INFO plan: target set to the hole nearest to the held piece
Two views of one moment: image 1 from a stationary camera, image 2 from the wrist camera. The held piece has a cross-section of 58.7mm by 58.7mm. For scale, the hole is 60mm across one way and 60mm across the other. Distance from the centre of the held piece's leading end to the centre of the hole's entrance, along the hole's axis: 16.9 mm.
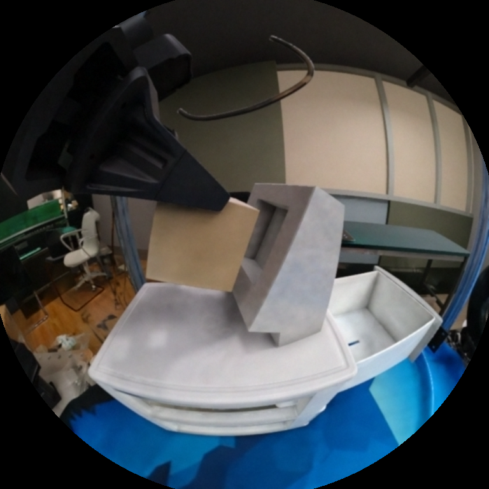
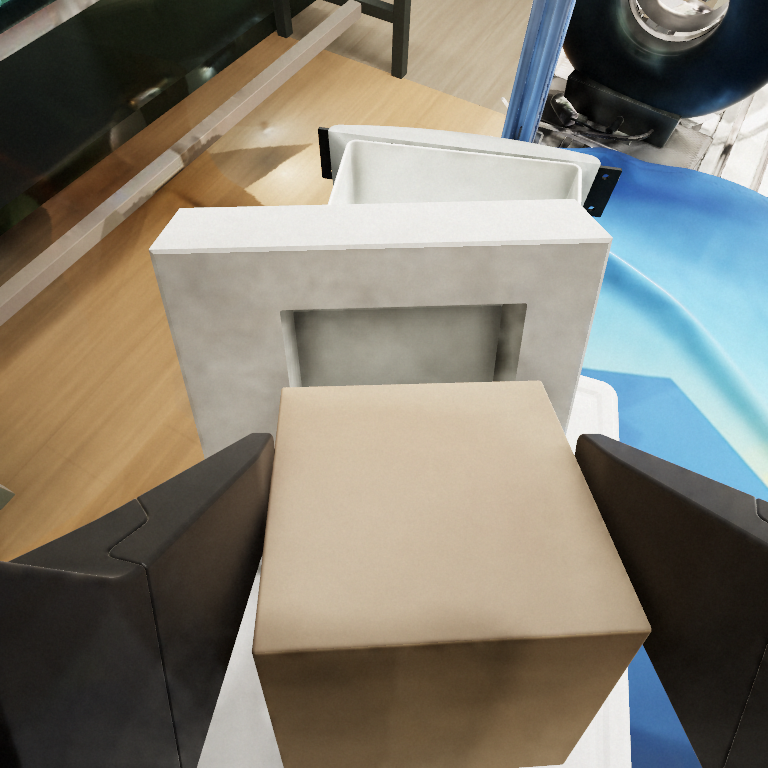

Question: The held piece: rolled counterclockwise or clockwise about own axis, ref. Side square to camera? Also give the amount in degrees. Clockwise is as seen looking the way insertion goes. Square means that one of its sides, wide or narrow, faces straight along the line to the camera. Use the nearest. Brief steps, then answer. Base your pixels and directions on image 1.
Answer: Across its leading end, its midline runs from [223, 271] to [245, 203]
Square to the camera, that would run from [225, 275] to [242, 203]
So it's rolled about 16° clockwise
Answer: 16° clockwise
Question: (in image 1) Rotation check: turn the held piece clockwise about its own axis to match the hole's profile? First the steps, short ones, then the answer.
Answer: Across its leading end, its midline runs from [223, 271] to [245, 203]
Matched to the hole, that would run from [223, 272] to [245, 203]
So it's rolled about 2° clockwise
Answer: no
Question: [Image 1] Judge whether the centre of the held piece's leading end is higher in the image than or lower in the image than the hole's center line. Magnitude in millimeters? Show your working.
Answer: Leading end at [233, 239], hole at [256, 236]
Gap along the axis ≈ 16.9 mm
Pushed straight in, it lands at [252, 245]
Its miss has a component of 10.1 px toward the bottom of the picture
Scale that way ≈ 1.23 px/mm
Offset = 10.1 / 1.23 = 8.2 mm
Answer: 8.2 mm lower
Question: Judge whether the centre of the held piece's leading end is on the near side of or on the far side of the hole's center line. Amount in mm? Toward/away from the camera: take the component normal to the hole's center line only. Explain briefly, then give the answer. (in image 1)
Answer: Image 1: leading end at [233, 239], hole at [256, 236]
Image 2: leading end at [407, 470], hole at [403, 404]
Let g be the gap along the axis, d the offset away from image 1's camera, and s the offset downward in image 1
s ≈ 8.2 mm
In image 1 it looks 16.0 mm out along the axis: 0.91 g + 0.41 d - 0.01 s = 16.0
In image 2 it looks -0.9 mm across the axis (right is positive): -1.0 d + 0.09 s = -0.9
Solving: g = 16.9 mm, d = 1.6 mm
Answer: 1.6 mm to the far side
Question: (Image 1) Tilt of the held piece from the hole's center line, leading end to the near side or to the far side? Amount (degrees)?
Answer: 1° to the far side
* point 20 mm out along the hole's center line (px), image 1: [234, 228]
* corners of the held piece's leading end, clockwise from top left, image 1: [236, 199], [260, 210], [231, 292], [218, 257]
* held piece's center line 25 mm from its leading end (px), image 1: [202, 232]
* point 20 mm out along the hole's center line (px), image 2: [408, 455]
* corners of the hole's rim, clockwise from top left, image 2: [279, 310], [527, 303], [500, 478], [303, 486]
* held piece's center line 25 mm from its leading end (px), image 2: [418, 555]
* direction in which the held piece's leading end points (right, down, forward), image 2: [-0.07, -0.64, 0.77]
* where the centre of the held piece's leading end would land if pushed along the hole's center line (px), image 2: [402, 428]
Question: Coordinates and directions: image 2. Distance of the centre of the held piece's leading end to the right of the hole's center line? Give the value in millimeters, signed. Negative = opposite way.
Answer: -0.8
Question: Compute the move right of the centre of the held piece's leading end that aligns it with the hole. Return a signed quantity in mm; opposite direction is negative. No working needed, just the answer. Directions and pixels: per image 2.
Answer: 0.8
